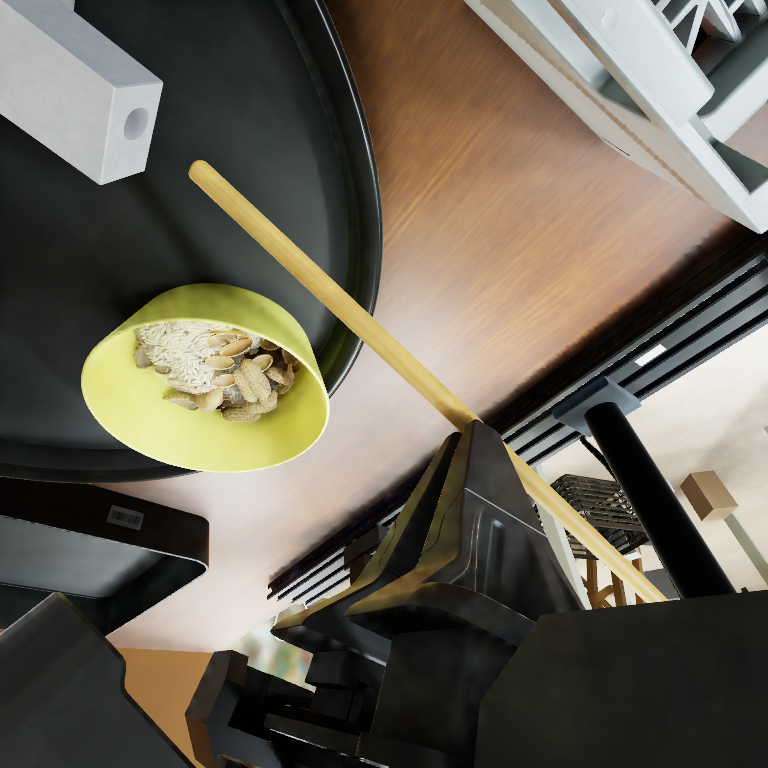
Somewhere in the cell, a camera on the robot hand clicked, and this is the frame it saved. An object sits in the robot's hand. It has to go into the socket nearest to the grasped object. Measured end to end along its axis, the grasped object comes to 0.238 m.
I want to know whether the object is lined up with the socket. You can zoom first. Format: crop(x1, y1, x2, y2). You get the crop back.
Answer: crop(90, 80, 280, 270)
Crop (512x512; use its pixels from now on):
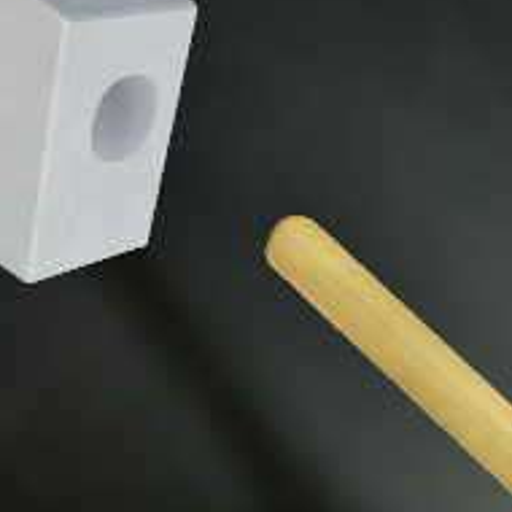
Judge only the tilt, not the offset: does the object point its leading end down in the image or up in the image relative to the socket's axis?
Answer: Up
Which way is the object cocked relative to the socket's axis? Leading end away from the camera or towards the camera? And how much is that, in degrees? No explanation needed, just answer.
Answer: Away, 8 degrees
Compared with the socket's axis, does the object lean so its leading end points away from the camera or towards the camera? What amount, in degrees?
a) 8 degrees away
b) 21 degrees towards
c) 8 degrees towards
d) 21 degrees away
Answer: a
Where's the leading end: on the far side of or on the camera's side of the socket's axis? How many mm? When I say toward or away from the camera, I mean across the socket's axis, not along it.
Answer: Camera's side, 1.7 mm
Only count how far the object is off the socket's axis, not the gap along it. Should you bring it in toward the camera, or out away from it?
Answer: Out away from it
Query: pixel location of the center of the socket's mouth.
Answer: [124, 119]
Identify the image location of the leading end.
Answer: [284, 235]
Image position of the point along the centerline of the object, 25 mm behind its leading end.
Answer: [442, 384]
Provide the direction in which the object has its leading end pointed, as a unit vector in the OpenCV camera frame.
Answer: [-0.73, -0.68, -0.06]
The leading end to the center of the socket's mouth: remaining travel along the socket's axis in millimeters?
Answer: 21.6 mm
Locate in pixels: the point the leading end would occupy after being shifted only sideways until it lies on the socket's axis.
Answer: [287, 242]
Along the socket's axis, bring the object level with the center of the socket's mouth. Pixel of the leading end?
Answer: [119, 110]
